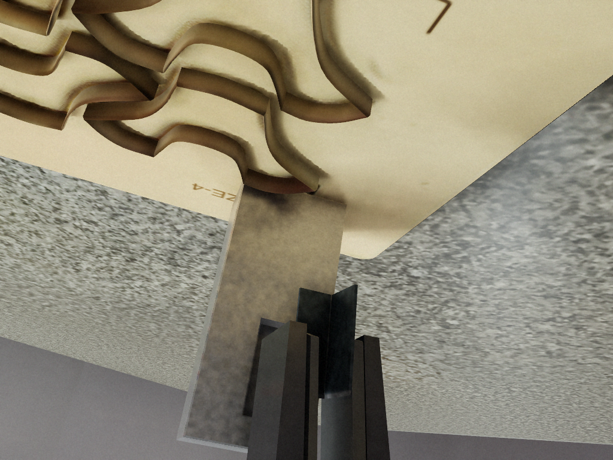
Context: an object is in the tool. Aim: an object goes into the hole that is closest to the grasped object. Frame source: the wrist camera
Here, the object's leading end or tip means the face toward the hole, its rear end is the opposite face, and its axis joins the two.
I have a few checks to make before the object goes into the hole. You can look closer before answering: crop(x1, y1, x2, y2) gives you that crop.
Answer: crop(190, 230, 390, 430)
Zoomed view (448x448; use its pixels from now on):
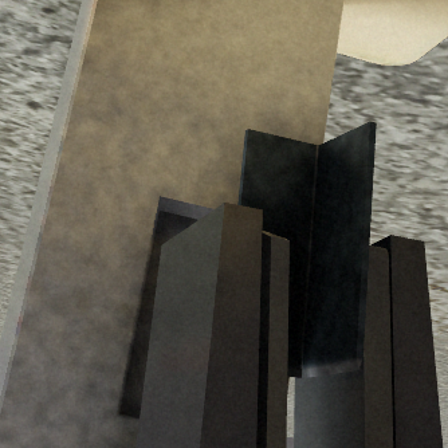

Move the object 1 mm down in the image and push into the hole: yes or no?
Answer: No. Swing the object's rear end 9° left, pivoting on its leading end. Roll it 4° clockwise, as seen from its rear end. Then make that move, and guide it straight in.

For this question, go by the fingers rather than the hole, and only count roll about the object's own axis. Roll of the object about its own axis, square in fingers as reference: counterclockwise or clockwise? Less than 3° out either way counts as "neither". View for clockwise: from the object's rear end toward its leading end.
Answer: neither

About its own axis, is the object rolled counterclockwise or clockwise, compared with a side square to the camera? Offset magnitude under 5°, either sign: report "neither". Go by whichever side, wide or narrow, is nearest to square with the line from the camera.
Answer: clockwise
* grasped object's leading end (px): (273, 251)
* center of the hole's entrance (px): (186, 311)
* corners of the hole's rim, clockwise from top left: (159, 196), (250, 217), (214, 434), (116, 414)
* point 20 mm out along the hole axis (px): (226, 286)
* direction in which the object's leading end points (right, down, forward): [-0.44, 0.32, 0.84]
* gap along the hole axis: 35 mm
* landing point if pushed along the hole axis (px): (194, 302)
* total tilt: 10°
